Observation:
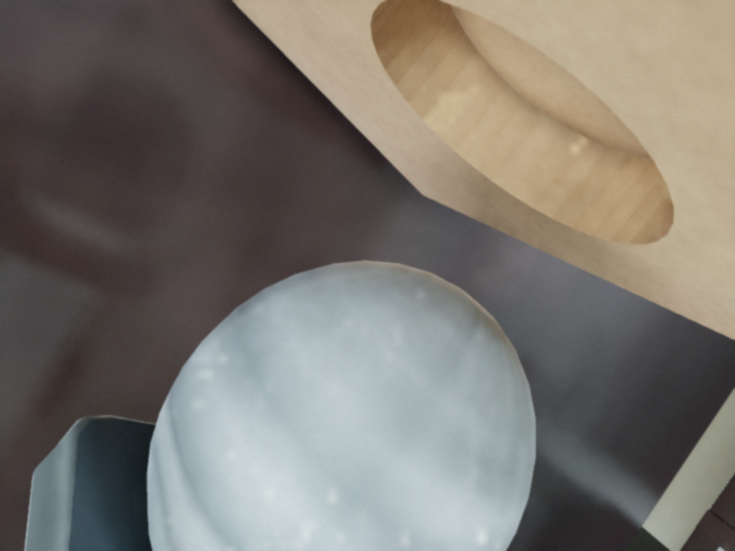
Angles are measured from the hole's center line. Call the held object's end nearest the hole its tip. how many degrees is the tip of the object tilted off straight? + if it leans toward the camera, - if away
+9.9°

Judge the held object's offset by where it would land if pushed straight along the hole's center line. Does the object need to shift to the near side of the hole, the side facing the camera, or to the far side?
near

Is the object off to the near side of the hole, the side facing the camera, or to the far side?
far

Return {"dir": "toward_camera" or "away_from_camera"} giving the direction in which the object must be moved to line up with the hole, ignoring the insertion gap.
{"dir": "toward_camera"}

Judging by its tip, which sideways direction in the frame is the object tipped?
Right

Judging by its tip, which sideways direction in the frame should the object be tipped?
Left

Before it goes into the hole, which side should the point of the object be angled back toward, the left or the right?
It should be angled back toward the left.

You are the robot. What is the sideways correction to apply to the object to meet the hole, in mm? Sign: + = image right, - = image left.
-11.9 mm
